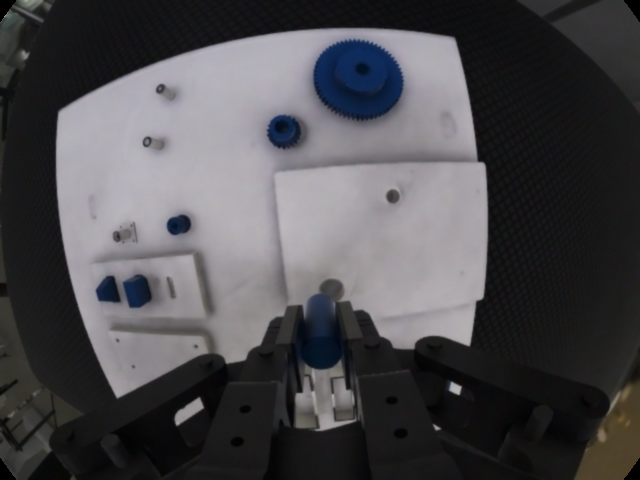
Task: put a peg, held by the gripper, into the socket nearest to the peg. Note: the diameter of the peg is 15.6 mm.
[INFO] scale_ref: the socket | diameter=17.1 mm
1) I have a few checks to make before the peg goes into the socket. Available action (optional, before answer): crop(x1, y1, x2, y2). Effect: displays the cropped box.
crop(250, 220, 400, 370)
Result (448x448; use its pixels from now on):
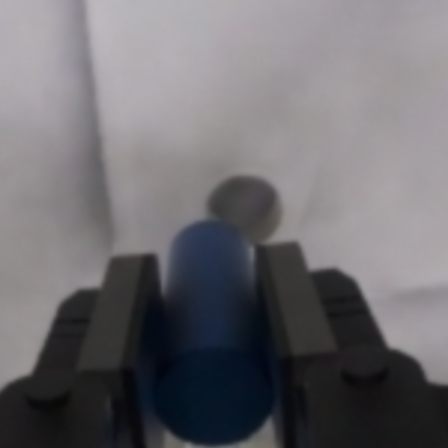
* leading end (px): (209, 258)
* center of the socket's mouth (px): (244, 212)
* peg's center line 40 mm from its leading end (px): (212, 366)
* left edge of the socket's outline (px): (205, 216)
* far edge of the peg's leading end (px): (214, 296)
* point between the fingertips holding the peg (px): (210, 326)
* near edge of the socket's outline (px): (240, 175)
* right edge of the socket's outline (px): (282, 207)
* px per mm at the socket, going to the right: 4.5
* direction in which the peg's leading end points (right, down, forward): [-0.01, -0.14, 0.99]
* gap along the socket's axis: 32.7 mm
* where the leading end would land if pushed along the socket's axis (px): (207, 199)
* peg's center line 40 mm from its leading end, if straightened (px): (215, 374)

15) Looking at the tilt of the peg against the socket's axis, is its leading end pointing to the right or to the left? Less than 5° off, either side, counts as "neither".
neither

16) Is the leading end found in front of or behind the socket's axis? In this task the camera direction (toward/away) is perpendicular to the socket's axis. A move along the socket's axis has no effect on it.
in front

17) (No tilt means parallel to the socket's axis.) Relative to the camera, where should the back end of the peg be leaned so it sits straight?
Away from the camera

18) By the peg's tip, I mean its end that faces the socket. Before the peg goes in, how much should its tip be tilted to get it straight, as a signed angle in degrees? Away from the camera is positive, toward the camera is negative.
-2.0°
